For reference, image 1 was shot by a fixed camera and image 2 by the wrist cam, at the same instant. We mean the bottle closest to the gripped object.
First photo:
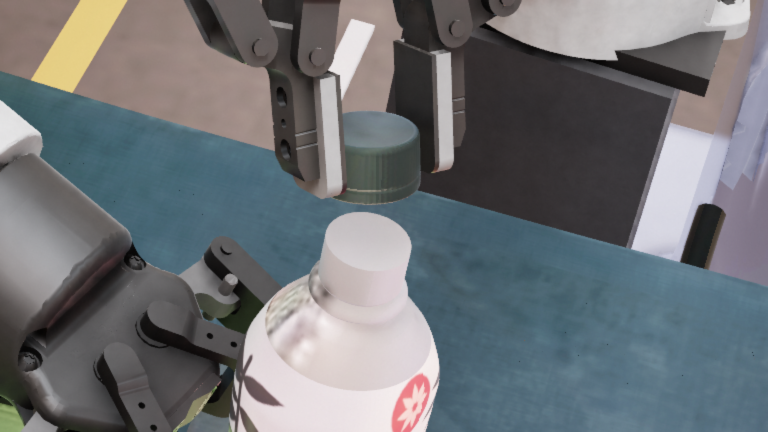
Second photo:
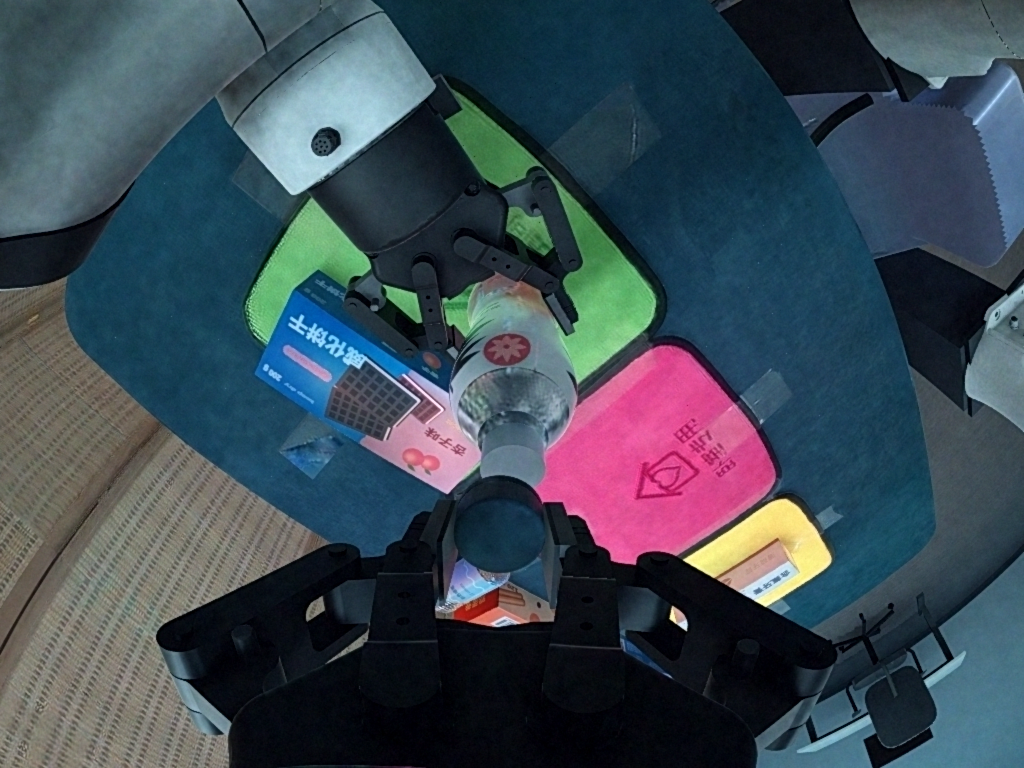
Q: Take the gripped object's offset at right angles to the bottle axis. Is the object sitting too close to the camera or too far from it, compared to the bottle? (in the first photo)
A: Too close

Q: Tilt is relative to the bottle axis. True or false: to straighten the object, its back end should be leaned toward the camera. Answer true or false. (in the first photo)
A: true

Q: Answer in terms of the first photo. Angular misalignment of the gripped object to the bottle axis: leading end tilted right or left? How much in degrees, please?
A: right, 9.8 degrees

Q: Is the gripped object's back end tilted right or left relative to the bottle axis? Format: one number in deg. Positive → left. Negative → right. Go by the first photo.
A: 9.8
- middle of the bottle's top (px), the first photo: (368, 240)
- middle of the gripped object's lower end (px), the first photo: (367, 182)
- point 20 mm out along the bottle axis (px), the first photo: (379, 191)
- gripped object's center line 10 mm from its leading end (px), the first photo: (368, 152)
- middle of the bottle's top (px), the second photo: (512, 470)
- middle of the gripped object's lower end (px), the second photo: (500, 513)
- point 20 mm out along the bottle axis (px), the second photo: (512, 506)
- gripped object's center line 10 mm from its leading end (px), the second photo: (499, 527)
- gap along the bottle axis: 24.4 mm
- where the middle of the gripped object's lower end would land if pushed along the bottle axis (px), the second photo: (501, 469)
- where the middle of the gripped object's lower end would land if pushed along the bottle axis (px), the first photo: (355, 242)

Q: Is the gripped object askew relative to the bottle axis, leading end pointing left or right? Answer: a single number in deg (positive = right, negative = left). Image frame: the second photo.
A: -0.2
